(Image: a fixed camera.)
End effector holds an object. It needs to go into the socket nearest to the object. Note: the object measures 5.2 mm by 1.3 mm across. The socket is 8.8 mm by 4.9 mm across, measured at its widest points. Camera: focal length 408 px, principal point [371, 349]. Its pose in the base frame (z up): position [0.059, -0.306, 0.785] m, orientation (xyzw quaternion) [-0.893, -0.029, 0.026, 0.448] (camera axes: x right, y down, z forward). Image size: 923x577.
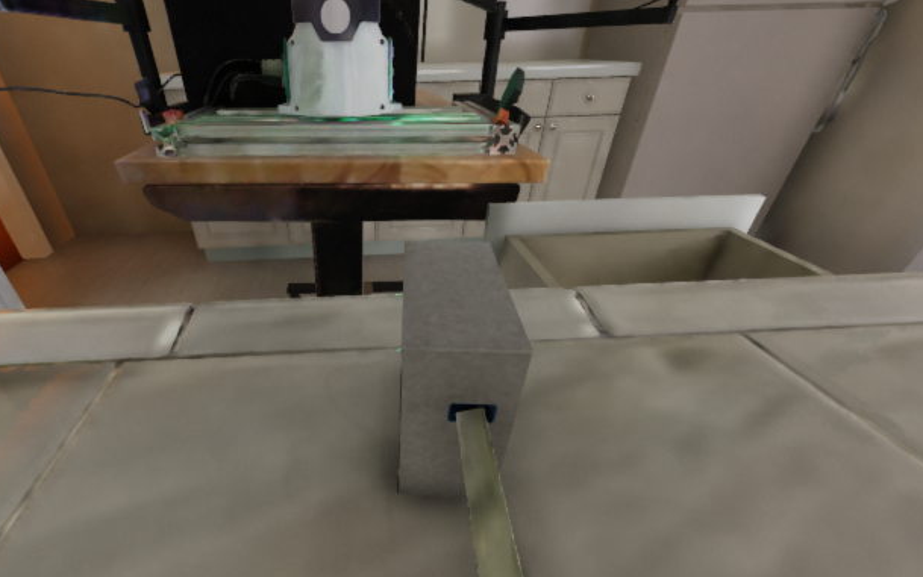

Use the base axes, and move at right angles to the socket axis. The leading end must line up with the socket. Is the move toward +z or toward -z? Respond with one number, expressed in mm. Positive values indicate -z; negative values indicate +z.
4

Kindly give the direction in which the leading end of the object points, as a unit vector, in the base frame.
[0.01, 0.99, -0.10]

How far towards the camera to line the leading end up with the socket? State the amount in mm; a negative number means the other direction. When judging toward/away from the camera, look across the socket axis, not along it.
-4

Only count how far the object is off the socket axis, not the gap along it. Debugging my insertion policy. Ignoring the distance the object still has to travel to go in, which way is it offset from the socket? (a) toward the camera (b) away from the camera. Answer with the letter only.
a

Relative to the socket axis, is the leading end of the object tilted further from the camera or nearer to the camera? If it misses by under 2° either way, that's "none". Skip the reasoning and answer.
Further

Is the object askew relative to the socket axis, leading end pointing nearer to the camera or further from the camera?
Further

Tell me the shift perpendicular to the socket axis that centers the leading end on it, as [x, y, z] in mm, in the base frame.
[1.2, 0.0, -3.5]

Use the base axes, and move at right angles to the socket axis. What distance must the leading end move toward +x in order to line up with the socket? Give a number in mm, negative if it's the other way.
1

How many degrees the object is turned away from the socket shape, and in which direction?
18° counterclockwise

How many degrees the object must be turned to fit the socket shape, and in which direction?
18° clockwise
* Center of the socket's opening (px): [471, 413]
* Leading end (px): [469, 412]
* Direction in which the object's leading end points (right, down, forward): [0.09, -0.51, 0.85]
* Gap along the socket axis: 3 mm
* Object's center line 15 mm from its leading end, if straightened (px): [481, 482]
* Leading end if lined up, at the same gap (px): [474, 426]
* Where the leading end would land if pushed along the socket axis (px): [467, 400]
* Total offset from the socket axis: 4 mm
